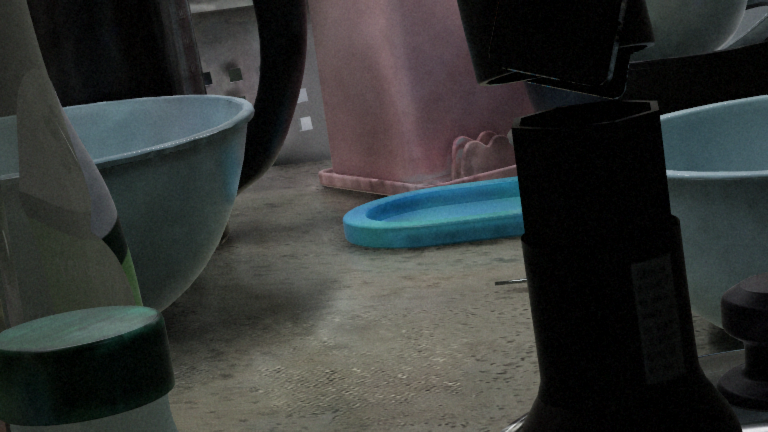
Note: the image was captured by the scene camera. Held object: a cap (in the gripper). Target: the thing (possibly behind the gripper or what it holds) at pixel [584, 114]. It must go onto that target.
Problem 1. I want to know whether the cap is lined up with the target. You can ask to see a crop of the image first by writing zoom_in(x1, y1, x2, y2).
zoom_in(400, 0, 750, 350)
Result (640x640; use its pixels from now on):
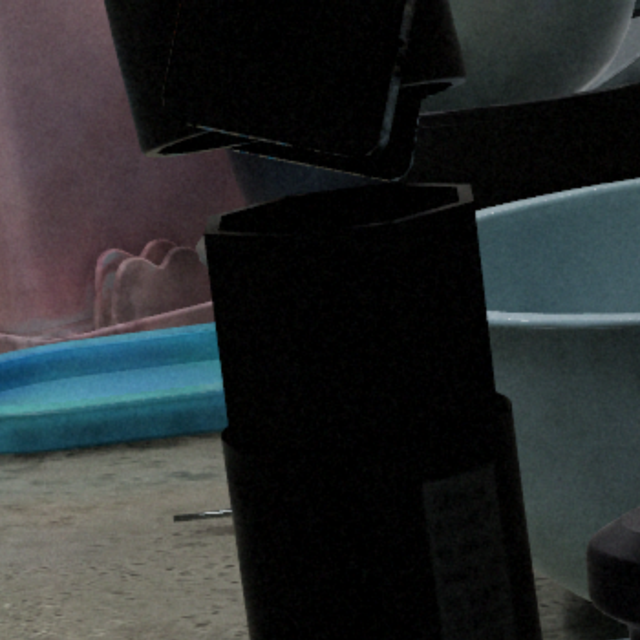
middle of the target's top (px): (337, 208)
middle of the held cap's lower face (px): (304, 119)
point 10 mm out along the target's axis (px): (325, 111)
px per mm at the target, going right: 9.9
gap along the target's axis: 9.5 mm
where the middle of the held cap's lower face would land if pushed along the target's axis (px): (315, 211)
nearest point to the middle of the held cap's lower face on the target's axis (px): (326, 116)

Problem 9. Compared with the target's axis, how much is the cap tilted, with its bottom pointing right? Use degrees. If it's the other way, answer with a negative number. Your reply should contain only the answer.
6

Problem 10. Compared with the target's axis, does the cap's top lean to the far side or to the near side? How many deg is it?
far side, 12 degrees

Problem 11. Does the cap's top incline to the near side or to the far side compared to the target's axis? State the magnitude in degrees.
far side, 12 degrees

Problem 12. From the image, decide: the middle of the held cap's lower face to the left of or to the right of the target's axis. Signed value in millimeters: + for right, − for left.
-2.2

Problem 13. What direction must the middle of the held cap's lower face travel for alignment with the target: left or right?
right
